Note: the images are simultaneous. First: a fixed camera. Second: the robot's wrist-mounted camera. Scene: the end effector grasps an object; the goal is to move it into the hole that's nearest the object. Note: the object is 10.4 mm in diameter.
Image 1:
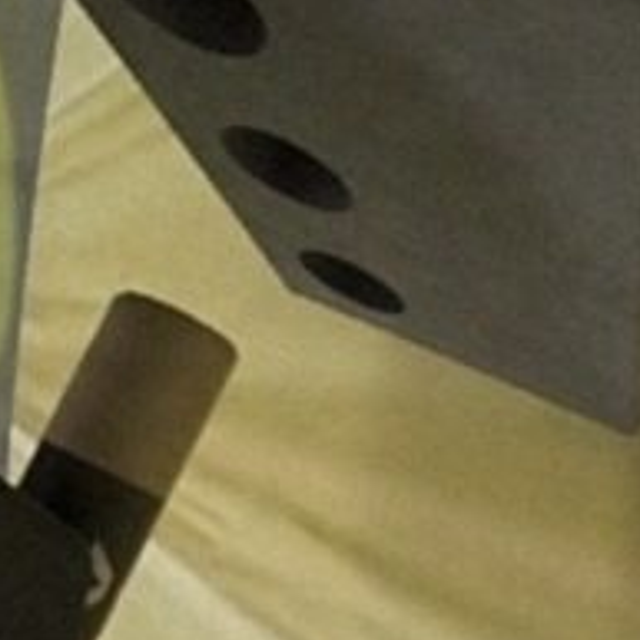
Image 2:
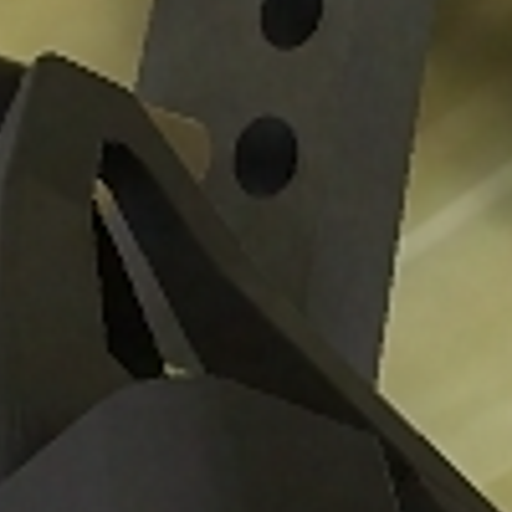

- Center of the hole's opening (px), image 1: (285, 170)
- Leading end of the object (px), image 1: (180, 321)
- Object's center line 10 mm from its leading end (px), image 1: (117, 442)
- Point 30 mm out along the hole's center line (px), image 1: (94, 502)
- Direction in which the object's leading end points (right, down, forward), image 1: [0.44, -0.89, 0.12]
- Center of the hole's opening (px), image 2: (264, 156)
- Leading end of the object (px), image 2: (186, 158)
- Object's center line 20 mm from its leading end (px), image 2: (77, 124)
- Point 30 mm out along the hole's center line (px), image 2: (118, 113)
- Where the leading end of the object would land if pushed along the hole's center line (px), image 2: (257, 177)
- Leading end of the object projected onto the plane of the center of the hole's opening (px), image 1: (280, 152)
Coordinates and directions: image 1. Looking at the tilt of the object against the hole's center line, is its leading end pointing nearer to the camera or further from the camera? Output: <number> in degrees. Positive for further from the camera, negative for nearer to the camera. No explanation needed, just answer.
0
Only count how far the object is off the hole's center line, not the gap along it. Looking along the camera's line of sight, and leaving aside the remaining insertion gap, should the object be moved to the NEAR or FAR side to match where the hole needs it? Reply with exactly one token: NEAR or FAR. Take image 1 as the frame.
FAR
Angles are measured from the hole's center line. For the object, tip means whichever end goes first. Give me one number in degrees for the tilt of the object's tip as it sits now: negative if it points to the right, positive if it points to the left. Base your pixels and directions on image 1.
+2°
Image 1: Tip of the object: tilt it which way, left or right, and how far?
2° to the right
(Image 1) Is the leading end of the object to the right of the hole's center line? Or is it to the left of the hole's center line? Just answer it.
Left
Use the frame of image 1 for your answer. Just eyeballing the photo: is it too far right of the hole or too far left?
It's too far left.
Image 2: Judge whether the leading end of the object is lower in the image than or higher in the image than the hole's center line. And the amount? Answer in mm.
3.2 mm lower
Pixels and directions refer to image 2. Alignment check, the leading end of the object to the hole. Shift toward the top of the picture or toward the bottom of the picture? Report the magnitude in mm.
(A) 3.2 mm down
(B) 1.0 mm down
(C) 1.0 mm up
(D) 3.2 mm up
D
